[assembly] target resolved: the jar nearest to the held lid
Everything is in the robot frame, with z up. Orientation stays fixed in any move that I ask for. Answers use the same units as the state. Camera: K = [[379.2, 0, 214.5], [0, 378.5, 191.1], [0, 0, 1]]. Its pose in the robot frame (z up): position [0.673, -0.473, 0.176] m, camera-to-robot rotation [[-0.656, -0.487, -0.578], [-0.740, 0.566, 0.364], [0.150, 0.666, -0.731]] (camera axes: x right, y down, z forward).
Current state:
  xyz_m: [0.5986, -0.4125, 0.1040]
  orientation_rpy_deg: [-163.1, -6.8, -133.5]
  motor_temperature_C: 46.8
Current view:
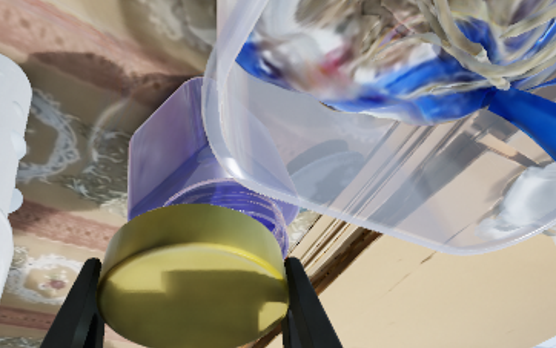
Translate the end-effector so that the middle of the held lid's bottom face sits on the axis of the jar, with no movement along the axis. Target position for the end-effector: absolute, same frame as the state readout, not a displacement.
[0.5759, -0.4103, 0.1040]
